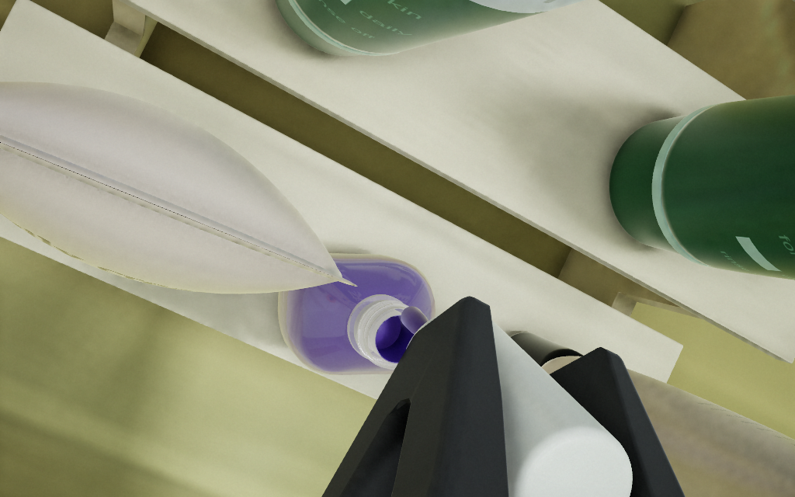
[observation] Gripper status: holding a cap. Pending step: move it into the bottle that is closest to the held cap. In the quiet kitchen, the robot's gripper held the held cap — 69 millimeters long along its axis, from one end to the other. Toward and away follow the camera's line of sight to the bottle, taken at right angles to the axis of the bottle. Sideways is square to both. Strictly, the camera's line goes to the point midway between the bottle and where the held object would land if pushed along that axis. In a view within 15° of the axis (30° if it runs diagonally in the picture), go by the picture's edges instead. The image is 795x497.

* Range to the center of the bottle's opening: 16.2 cm
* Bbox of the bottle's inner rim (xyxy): [376, 316, 420, 362]
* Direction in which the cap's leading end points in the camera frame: [-0.25, -0.20, 0.95]
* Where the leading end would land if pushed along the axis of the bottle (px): (399, 309)
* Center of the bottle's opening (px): (398, 339)
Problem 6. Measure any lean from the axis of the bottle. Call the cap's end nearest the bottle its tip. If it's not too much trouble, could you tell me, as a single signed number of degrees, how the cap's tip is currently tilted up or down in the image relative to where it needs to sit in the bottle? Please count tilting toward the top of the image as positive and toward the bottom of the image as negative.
+7°
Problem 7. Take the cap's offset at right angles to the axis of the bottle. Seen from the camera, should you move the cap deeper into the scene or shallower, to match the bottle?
Deeper
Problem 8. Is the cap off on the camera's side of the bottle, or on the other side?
the camera's side
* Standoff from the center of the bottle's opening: 6.0 mm
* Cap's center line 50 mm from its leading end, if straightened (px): (534, 380)
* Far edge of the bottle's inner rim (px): (417, 350)
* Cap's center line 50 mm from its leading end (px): (510, 422)
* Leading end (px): (409, 314)
